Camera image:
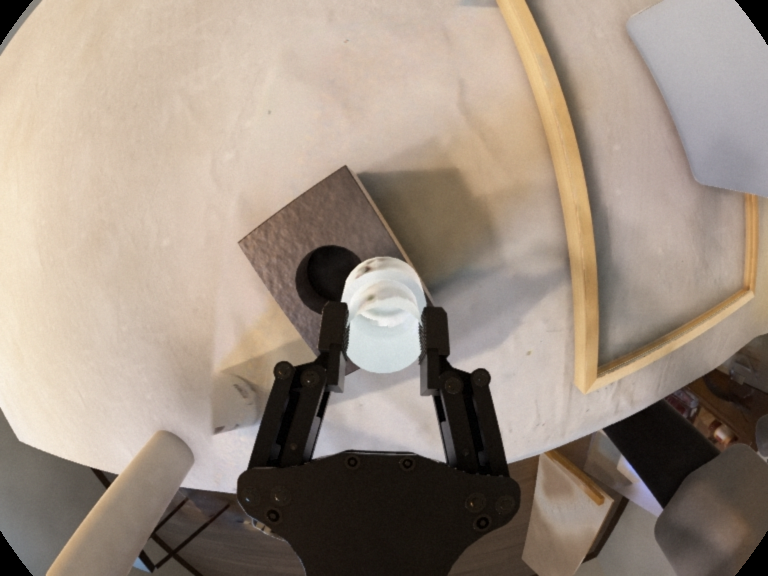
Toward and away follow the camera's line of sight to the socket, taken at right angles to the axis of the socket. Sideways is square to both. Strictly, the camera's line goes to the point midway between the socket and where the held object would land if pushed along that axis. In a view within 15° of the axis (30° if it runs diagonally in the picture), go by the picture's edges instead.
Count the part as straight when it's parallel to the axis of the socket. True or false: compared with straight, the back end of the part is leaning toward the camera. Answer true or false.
false
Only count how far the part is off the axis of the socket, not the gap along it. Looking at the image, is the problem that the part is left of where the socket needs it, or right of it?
It's right of it.
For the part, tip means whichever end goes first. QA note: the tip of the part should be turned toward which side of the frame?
Right
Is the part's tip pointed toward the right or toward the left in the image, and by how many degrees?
Toward the left, 3.6°
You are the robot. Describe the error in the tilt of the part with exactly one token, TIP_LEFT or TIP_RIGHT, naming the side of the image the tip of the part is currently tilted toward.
TIP_LEFT
